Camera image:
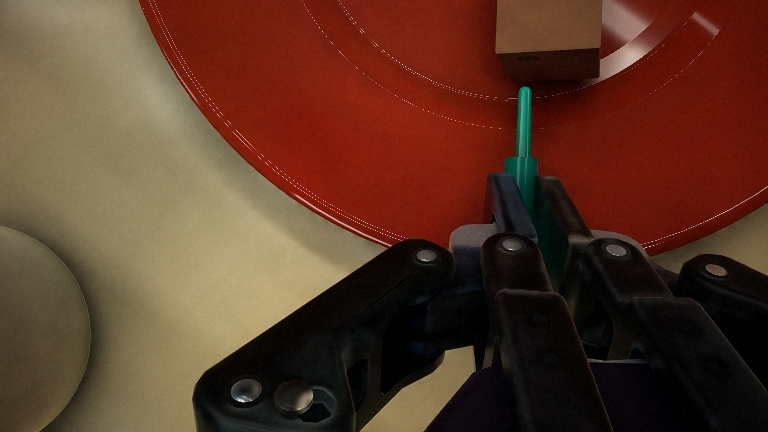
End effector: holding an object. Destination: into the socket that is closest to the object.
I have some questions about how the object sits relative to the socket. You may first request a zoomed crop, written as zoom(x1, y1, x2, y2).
zoom(460, 20, 620, 180)
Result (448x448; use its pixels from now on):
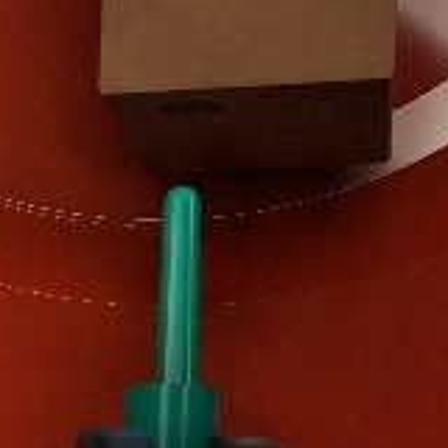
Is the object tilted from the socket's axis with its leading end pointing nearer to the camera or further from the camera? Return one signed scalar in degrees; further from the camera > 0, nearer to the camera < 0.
6
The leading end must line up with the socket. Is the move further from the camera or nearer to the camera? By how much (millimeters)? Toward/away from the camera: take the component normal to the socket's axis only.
2.3 mm further
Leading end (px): [182, 188]
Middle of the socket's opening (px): [190, 107]
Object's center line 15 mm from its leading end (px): [178, 327]
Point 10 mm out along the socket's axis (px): [187, 201]
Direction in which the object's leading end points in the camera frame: [0.05, -0.99, 0.11]
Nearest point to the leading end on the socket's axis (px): [187, 193]
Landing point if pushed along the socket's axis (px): [185, 101]
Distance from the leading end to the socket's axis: 2.4 mm
